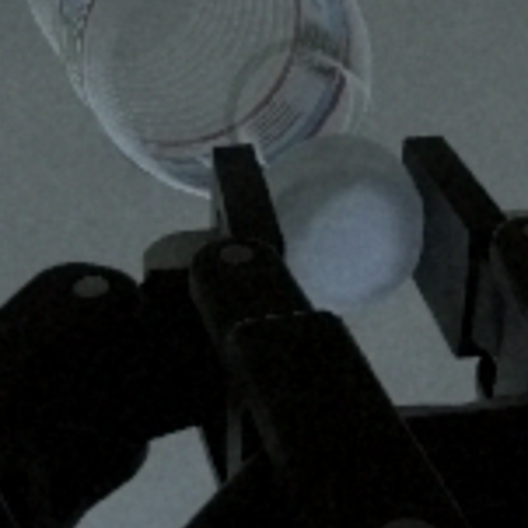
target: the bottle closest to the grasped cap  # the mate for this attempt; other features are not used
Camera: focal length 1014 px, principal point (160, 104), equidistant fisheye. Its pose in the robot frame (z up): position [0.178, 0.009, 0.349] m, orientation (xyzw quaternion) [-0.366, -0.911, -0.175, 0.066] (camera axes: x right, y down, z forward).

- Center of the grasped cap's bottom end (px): (331, 210)
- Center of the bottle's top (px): (318, 127)
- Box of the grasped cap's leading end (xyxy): [248, 132, 413, 283]
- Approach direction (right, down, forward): [-0.25, -0.27, 0.93]
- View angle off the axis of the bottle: 29.1 degrees
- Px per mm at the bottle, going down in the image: 5.5
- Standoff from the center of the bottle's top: 12 mm
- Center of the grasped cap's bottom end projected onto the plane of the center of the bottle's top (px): (305, 186)
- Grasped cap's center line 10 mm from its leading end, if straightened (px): (356, 233)
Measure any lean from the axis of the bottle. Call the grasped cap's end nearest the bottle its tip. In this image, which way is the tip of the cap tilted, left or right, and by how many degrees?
Right, 12.6 degrees
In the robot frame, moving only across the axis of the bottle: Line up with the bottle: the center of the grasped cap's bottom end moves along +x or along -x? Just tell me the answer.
-x
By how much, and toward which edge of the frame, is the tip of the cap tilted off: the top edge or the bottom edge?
4.3° toward the top edge
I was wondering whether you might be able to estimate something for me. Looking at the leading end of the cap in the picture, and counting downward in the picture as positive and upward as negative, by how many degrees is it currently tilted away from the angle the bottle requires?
-4.3°
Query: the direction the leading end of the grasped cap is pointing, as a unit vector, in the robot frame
[-0.21, 0.09, -0.97]
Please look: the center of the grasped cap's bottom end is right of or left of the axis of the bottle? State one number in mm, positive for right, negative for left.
-2
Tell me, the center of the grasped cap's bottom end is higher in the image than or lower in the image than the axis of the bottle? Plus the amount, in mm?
11 mm lower
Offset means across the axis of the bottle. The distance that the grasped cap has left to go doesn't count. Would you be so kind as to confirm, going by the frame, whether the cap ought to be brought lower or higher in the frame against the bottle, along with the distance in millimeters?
Higher, 11 mm
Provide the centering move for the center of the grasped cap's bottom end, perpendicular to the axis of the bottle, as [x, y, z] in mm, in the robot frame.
[-8.6, -6.8, 0.0]
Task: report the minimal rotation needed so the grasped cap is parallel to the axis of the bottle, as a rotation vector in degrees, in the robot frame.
[-5, -12, 0]
